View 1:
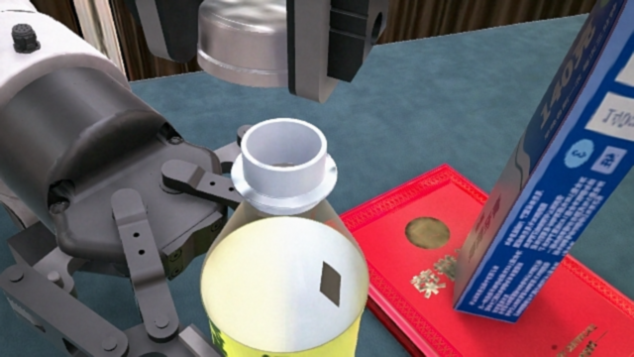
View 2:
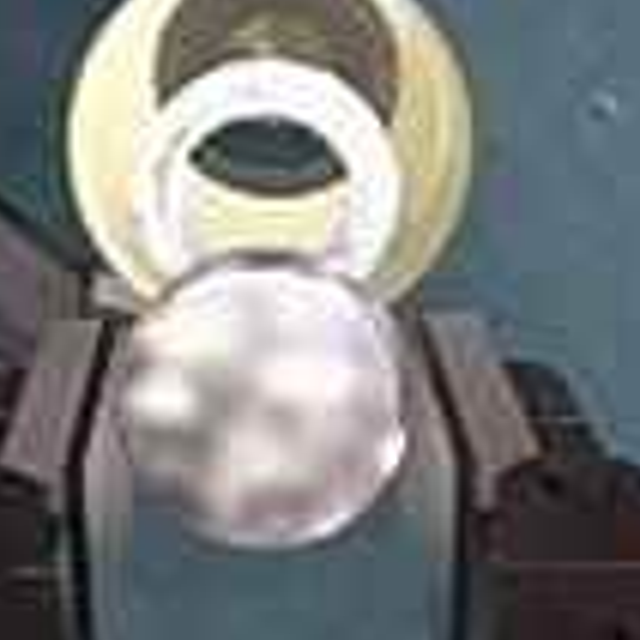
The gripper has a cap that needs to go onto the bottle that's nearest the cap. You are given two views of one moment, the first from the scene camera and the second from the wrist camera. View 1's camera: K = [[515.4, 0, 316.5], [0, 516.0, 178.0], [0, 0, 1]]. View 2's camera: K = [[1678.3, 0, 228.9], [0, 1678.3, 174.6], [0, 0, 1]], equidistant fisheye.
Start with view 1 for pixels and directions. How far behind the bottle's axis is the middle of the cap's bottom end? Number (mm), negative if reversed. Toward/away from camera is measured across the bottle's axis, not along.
-11.3
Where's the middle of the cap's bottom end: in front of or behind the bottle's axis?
In front
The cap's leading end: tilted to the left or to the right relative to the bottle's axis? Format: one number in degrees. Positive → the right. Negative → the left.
-5
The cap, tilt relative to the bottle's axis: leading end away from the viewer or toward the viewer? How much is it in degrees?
8 degrees toward
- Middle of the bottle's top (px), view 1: (284, 142)
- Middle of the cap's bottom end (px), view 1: (259, 62)
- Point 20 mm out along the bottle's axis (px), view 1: (283, 82)
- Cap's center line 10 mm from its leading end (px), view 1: (262, 18)
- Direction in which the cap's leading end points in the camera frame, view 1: [-0.11, 0.83, 0.55]
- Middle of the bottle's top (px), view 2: (264, 207)
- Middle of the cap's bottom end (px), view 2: (265, 388)
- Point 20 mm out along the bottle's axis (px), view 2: (263, 238)
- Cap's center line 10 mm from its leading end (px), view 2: (265, 400)
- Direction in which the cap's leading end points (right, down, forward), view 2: [0.02, 0.02, 1.00]
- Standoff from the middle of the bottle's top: 32.2 mm
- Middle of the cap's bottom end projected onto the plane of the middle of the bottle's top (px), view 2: (266, 315)
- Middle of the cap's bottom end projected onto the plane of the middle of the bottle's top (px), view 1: (263, 168)
